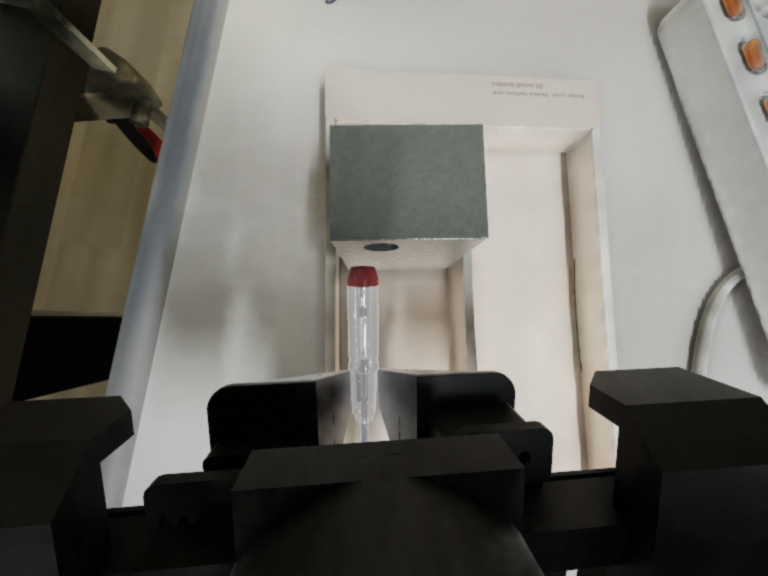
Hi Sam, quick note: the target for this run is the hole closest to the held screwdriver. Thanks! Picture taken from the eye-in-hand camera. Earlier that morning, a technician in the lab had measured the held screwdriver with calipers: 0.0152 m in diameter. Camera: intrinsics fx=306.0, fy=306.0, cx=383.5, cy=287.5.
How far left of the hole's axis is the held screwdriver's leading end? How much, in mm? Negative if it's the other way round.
9

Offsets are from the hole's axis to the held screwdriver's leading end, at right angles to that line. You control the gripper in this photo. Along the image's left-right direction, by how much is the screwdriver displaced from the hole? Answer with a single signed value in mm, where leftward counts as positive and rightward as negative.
+9 mm

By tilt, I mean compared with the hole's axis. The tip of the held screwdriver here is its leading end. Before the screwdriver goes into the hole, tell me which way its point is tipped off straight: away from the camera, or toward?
Toward

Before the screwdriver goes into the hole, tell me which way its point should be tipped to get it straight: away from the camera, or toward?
Away

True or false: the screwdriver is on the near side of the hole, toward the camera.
False

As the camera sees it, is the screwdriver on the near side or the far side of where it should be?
the far side
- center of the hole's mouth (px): (381, 247)
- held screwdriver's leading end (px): (362, 266)
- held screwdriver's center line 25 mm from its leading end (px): (363, 318)
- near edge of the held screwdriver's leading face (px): (362, 267)
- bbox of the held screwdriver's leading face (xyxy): [349, 265, 375, 267]
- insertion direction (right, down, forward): [-0.02, -1.00, 0.09]
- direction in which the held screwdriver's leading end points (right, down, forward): [0.00, -0.99, -0.14]
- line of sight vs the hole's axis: 77°
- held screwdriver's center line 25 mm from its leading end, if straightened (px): (363, 319)
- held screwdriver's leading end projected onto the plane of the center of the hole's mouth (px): (362, 250)
